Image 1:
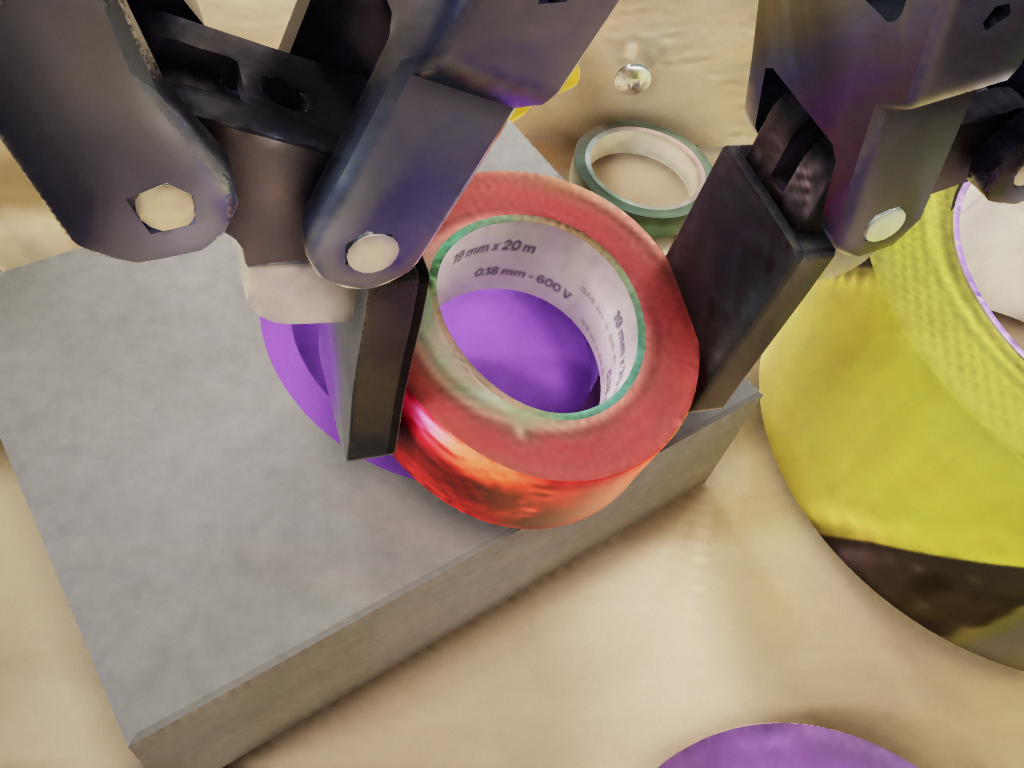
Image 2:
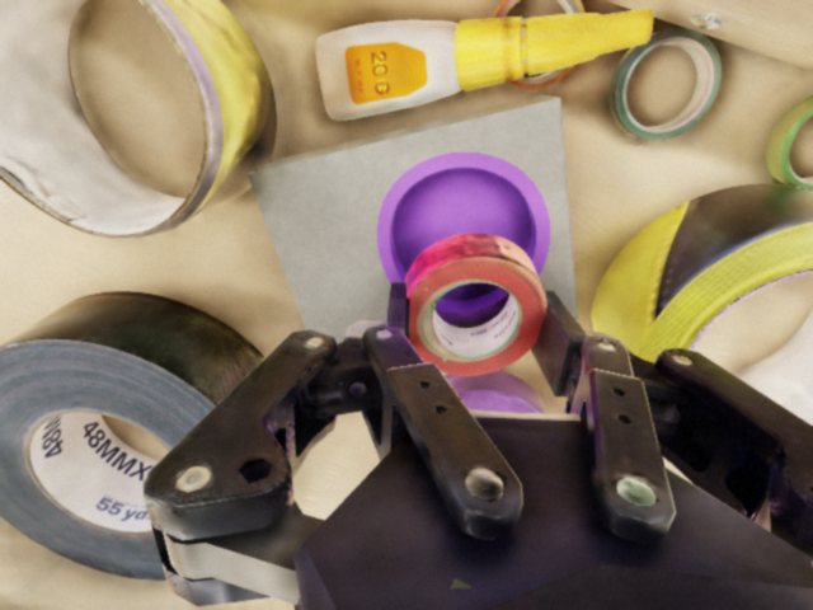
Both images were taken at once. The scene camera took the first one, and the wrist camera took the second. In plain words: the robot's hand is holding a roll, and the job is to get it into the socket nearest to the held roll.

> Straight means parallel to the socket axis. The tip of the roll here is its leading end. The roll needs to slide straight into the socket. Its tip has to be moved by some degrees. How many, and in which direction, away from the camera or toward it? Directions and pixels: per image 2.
9 degrees, away from the camera.
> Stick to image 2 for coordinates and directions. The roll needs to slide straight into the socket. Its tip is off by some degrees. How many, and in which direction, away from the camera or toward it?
9 degrees, toward the camera.
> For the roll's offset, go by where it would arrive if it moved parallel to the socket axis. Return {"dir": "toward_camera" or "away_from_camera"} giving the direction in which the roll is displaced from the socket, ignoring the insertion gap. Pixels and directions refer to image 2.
{"dir": "away_from_camera"}
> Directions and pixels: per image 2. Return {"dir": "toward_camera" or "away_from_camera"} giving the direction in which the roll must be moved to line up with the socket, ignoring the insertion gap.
{"dir": "toward_camera"}
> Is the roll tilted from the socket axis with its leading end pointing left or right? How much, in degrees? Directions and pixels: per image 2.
2 degrees left
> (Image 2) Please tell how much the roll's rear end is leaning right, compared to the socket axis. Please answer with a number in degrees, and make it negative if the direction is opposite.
+2
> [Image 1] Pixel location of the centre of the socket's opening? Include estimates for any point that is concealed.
x=450, y=316
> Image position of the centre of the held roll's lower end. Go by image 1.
x=511, y=373
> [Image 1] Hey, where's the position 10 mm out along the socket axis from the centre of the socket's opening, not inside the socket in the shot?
x=455, y=277
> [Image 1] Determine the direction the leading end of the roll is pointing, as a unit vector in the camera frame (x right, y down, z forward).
[-0.26, 0.46, 0.85]
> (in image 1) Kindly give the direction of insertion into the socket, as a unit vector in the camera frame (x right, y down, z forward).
[-0.15, 0.58, 0.80]
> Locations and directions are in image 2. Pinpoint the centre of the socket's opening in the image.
x=460, y=245
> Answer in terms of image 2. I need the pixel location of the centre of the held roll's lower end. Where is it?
x=469, y=294
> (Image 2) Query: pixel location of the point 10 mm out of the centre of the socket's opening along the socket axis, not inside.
x=461, y=254
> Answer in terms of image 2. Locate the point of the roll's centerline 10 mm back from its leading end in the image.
x=472, y=310
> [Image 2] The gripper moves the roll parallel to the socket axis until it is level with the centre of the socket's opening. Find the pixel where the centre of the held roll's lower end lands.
x=468, y=288
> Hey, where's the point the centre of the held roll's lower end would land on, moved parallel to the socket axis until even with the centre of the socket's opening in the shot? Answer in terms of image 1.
x=506, y=392
